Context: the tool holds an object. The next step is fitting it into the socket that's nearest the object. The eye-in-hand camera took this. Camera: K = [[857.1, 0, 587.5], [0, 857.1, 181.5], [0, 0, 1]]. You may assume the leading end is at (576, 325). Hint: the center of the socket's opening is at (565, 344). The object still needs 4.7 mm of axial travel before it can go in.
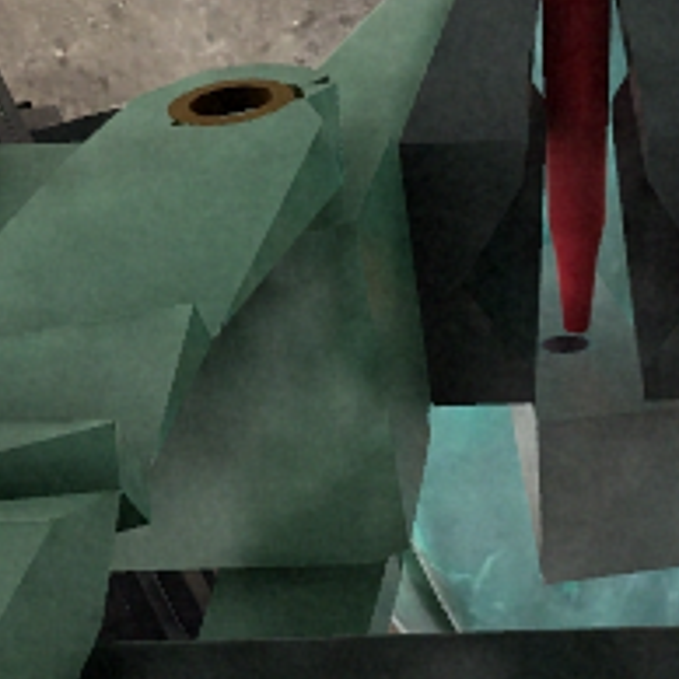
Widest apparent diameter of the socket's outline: 50 px
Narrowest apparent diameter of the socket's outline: 18 px
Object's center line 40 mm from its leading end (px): (576, 61)
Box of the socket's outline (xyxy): [540, 335, 590, 353]
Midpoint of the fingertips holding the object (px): (577, 46)
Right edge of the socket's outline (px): (590, 343)
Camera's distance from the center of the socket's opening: 12.9 cm
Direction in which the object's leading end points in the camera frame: [0.00, 0.85, 0.53]
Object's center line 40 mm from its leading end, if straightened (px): (567, 35)
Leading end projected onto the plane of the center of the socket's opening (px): (577, 357)

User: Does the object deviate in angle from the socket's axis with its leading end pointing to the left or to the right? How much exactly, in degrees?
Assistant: Left, 1 degree

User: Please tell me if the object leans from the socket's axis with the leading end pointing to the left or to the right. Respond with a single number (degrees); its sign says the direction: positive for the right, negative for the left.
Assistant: -1

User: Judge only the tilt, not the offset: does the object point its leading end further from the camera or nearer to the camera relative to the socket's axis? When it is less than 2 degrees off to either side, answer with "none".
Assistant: Further

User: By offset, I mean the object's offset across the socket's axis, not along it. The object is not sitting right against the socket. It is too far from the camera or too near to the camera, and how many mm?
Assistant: Too near to the camera, by 5 mm.

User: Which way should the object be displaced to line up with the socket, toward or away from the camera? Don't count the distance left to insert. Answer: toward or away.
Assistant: away
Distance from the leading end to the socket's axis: 6 mm
